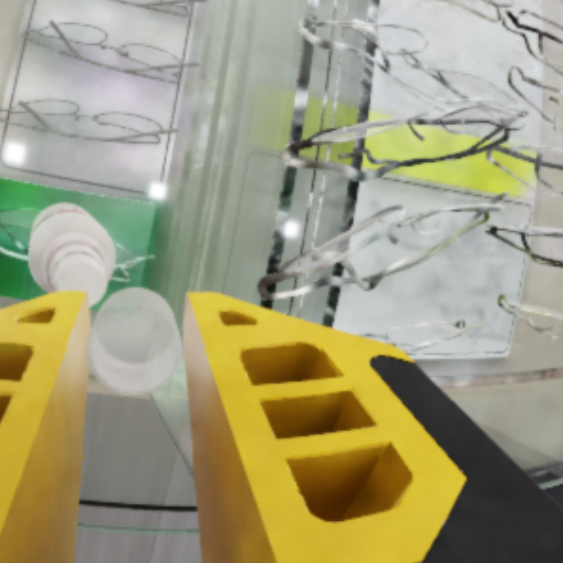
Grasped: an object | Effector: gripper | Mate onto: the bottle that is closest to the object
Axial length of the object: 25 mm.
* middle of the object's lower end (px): (135, 325)
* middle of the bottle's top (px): (81, 285)
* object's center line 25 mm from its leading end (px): (134, 352)
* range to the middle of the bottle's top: 14.4 cm
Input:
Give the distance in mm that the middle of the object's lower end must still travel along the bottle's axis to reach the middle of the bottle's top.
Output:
Can't tell exactly from nearly end-on: roughly 15 to 31 mm. A look from the side would help.
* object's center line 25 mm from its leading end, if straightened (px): (158, 363)
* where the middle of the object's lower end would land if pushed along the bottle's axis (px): (120, 299)
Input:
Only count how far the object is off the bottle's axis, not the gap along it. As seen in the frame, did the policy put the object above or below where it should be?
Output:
Below
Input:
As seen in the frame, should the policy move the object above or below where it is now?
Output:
Above
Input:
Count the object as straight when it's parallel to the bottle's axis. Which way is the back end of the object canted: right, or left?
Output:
It's canted left.
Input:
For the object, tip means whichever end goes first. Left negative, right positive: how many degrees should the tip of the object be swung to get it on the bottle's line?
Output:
-9°
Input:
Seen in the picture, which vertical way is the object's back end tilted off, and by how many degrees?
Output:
Up, 5°
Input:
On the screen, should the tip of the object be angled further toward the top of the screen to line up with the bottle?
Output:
Yes
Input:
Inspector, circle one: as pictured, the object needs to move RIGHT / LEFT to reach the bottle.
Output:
Left
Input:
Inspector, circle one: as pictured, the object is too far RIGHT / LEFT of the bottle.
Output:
Right
